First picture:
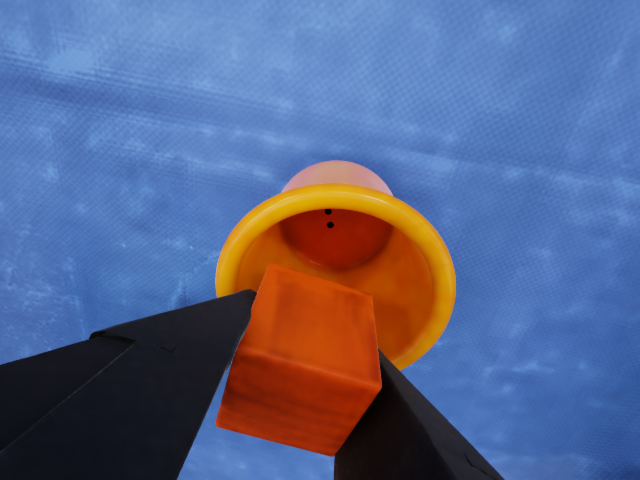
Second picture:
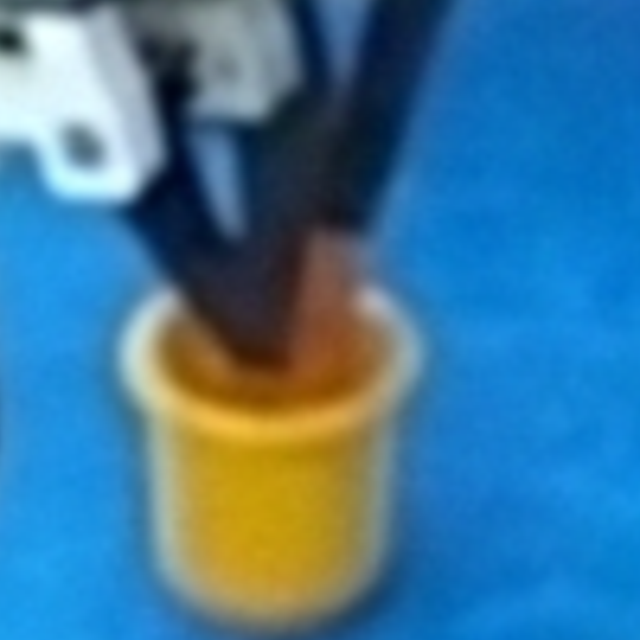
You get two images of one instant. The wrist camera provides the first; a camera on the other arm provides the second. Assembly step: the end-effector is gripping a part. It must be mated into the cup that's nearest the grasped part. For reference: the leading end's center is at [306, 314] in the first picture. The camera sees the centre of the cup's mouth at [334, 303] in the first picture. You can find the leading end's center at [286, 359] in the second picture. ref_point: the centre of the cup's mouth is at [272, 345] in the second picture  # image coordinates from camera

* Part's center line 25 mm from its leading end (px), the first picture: [291, 409]
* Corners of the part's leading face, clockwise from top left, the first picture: [269, 260], [373, 292], [337, 358], [248, 333]
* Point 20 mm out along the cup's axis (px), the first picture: [330, 367]
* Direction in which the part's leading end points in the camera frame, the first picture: [0.07, -0.49, 0.87]
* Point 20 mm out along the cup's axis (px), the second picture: [271, 267]
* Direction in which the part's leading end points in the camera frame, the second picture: [-0.12, 0.79, 0.60]
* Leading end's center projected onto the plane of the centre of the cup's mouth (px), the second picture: [286, 364]
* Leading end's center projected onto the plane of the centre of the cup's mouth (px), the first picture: [307, 311]
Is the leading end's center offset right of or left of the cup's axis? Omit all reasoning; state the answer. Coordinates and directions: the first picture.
Left
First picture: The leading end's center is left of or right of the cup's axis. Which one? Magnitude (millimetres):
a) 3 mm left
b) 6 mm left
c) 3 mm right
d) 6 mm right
b
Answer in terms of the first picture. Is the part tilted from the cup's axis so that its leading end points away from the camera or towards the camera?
Towards
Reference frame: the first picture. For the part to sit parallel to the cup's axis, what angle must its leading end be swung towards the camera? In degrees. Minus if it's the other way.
-4
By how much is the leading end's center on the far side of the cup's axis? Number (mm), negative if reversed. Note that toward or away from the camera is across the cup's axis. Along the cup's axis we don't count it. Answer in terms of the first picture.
3
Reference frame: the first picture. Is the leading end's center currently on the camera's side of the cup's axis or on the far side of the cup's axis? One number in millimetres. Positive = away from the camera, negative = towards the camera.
3
